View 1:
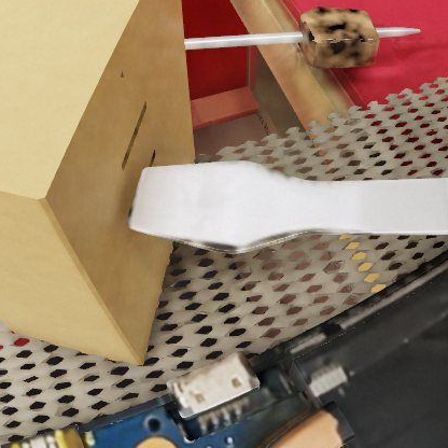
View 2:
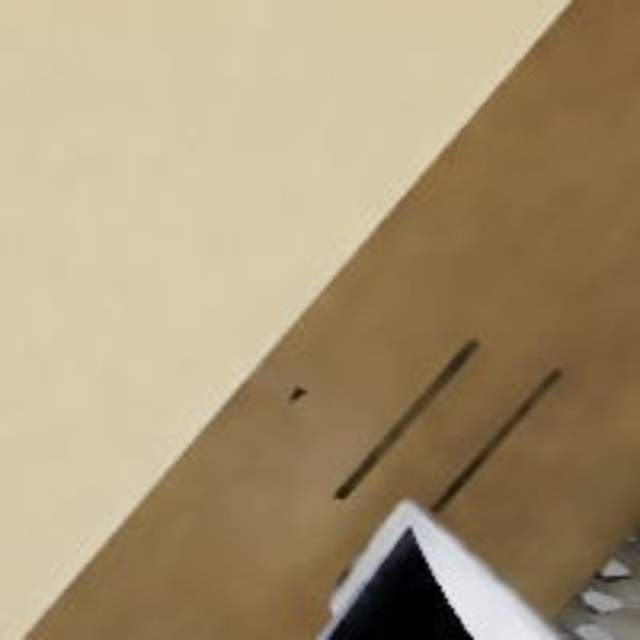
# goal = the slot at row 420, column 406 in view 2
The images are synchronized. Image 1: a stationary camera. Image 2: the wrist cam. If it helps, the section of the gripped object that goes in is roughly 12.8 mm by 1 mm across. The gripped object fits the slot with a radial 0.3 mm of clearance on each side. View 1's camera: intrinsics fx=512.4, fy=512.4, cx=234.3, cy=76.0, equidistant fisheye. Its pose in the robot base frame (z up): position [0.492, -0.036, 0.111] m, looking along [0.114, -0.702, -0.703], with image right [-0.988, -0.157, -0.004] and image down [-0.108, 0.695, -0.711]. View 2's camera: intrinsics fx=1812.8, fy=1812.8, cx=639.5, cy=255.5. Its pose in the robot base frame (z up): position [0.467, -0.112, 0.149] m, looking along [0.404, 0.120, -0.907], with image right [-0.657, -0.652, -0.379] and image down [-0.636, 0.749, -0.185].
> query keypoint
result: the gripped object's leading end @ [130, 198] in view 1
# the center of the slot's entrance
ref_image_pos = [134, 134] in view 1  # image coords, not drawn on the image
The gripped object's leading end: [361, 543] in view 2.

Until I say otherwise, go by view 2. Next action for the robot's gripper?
Tilt the gripped object's tail end 7.5° away from the camera, pivoting on its leading end. Turn it 13.6° clockwise, as seen from its tail end. Move the gripped object 7.2 mm right and 6.8 mm toward the camera. Then guide it straight in.
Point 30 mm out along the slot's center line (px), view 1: [329, 159]
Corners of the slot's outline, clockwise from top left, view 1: [145, 100], [147, 107], [123, 172], [121, 165]
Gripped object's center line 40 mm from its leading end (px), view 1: [405, 205]
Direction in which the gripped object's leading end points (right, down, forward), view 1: [-0.98, 0.01, 0.18]
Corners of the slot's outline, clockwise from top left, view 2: [470, 338], [482, 342], [344, 500], [331, 498]
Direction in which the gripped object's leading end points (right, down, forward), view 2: [-0.63, -0.58, 0.52]
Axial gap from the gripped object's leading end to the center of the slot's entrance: 1.3 mm
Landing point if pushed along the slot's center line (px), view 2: [349, 529]
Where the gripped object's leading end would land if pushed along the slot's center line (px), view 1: [122, 196]

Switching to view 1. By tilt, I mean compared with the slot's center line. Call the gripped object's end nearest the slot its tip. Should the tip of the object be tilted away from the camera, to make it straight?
No

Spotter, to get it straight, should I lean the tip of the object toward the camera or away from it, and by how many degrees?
Toward the camera, 4.9°
